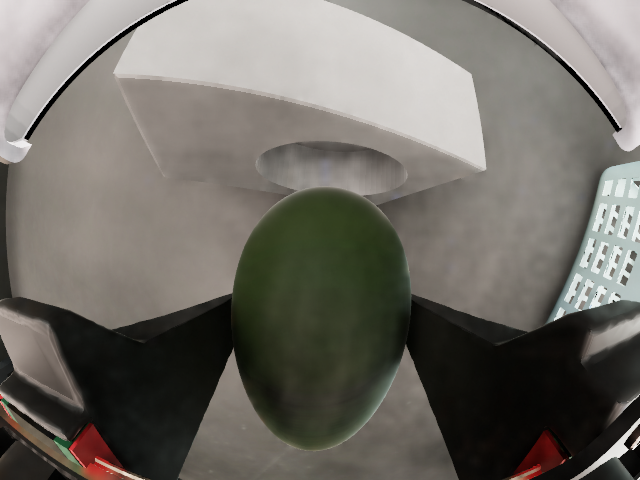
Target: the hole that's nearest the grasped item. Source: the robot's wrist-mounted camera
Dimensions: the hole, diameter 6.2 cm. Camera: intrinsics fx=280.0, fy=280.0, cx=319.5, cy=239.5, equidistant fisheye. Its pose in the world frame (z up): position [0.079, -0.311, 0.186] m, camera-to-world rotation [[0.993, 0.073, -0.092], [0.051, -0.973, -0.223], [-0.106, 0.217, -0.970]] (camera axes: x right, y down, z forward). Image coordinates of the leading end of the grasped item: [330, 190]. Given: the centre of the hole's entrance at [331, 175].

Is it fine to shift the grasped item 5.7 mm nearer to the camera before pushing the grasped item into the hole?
Not yet. That move goes the wrong way. Move the grasped item 5.7 mm further from the camera. Then guide it straight in.

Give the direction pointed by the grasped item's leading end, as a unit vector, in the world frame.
[0.00, 0.94, -0.35]

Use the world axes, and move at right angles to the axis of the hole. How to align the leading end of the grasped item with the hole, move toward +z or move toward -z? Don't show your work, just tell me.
-z

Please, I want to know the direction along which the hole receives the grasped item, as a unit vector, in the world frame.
[0.00, 0.94, -0.33]

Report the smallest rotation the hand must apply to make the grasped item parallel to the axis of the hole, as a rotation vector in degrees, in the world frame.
[1, 0, 0]

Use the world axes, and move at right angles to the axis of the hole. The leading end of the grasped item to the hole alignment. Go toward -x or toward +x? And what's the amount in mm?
0.8 mm -x

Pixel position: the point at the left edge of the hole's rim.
[257, 170]

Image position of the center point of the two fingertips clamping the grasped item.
[320, 308]

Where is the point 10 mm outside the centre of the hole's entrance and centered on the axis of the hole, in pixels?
[329, 198]

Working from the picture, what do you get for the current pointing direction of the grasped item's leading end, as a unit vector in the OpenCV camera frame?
[0.08, -0.99, 0.13]

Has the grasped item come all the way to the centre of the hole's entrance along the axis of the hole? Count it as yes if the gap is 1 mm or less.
no

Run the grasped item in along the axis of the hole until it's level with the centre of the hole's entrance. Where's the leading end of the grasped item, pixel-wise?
[332, 170]
